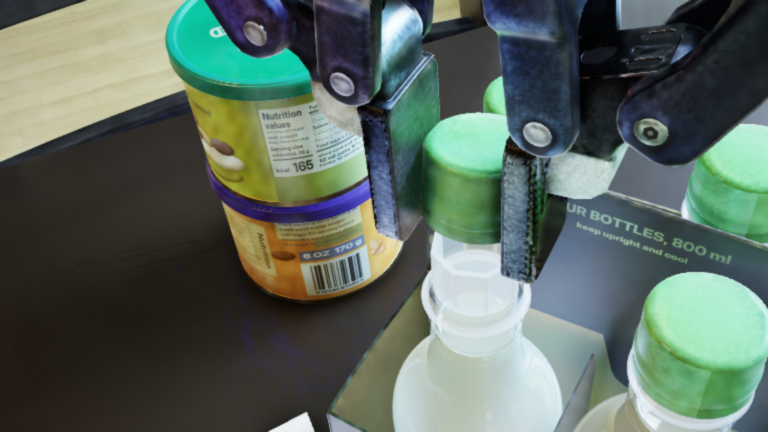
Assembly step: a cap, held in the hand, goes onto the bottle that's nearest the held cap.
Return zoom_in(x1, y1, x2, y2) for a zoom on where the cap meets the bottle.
zoom_in(380, 120, 580, 320)
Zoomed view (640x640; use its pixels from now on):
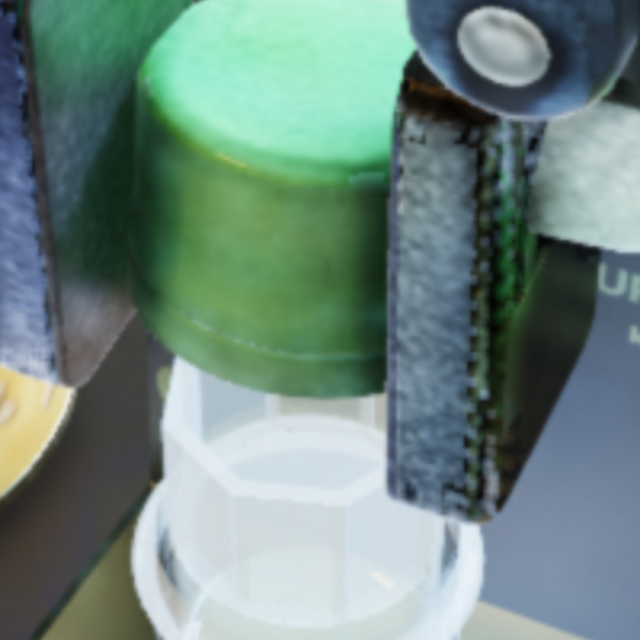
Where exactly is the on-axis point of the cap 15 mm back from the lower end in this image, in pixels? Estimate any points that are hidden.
(325, 100)
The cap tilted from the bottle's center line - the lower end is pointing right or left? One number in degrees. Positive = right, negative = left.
-3
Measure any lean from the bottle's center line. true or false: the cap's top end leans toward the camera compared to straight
false
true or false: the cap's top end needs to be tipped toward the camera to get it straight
true
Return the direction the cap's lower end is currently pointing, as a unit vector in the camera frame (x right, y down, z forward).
[0.02, 0.78, 0.62]
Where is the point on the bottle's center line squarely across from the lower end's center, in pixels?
(304, 313)
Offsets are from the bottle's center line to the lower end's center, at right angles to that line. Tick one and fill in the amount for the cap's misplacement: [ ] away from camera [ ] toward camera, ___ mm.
Away from camera, 3.1 mm
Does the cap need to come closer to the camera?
Yes.
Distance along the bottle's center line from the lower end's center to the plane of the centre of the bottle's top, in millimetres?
8.6 mm
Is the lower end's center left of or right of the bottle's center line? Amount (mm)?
right, 0.6 mm
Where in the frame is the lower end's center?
(313, 280)
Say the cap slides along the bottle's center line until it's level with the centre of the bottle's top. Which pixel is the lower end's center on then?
(313, 363)
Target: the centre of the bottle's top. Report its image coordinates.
(305, 396)
